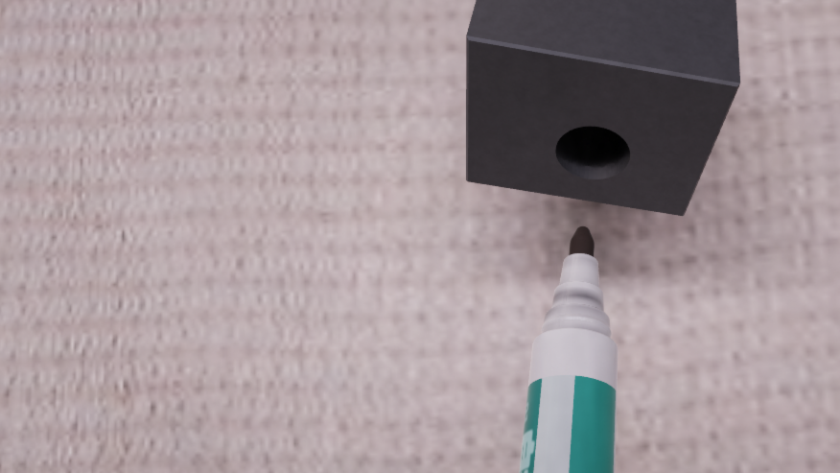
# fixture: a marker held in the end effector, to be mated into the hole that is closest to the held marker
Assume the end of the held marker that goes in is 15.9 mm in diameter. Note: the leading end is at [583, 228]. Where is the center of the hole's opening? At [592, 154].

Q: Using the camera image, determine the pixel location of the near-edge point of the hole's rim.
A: [595, 126]
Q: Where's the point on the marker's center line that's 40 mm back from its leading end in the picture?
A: [570, 416]
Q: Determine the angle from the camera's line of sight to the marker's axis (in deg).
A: 55°
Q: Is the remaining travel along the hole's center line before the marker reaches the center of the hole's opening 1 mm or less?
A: no
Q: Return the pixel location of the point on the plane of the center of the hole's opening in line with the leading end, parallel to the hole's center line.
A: [591, 151]
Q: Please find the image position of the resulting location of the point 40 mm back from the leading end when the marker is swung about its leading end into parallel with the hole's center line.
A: [562, 412]
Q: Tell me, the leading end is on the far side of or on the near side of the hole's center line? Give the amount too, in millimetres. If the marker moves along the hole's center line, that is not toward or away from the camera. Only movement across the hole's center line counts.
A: near side, 1 mm
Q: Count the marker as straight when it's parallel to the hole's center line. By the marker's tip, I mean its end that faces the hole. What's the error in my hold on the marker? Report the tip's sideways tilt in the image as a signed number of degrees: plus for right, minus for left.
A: -2°
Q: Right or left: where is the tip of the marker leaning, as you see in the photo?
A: left
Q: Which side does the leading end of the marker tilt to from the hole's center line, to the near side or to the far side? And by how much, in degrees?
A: near side, 2°
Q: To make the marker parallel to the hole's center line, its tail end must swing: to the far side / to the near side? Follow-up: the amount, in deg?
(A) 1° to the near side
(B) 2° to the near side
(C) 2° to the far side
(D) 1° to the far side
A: B
